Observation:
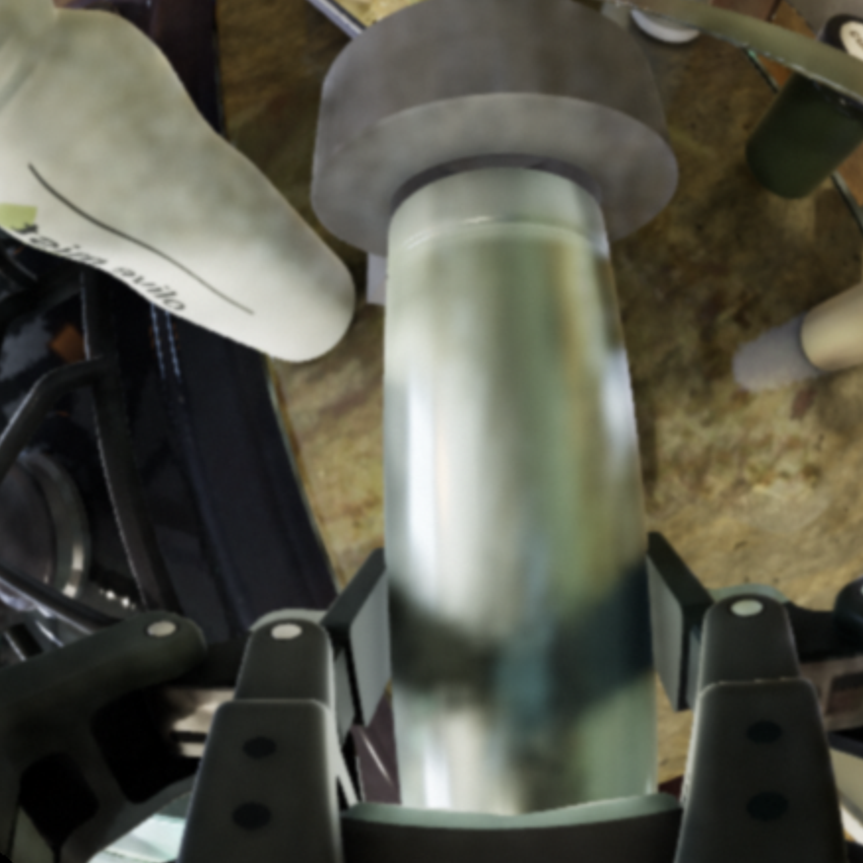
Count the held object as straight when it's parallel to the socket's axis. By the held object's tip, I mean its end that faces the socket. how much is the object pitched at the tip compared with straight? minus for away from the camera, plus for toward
-9°
